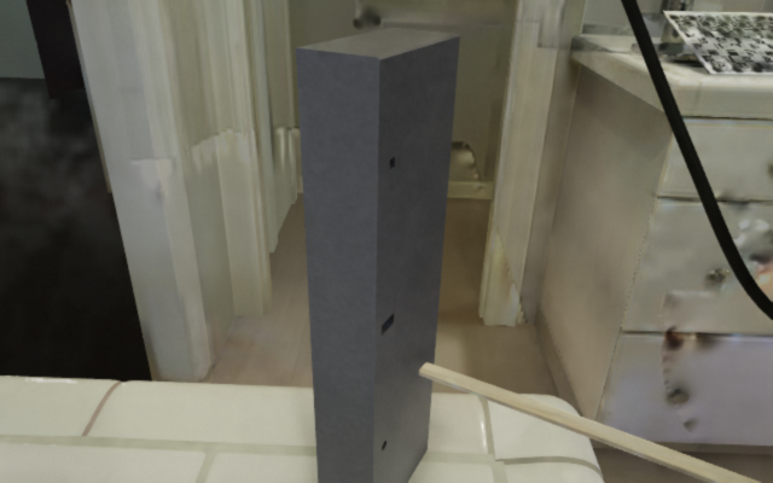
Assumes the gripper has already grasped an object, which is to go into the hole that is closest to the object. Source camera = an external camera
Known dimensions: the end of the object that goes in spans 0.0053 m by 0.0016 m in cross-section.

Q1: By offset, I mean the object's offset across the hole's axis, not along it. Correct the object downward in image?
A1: No
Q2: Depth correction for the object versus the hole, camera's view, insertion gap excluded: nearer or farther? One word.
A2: nearer
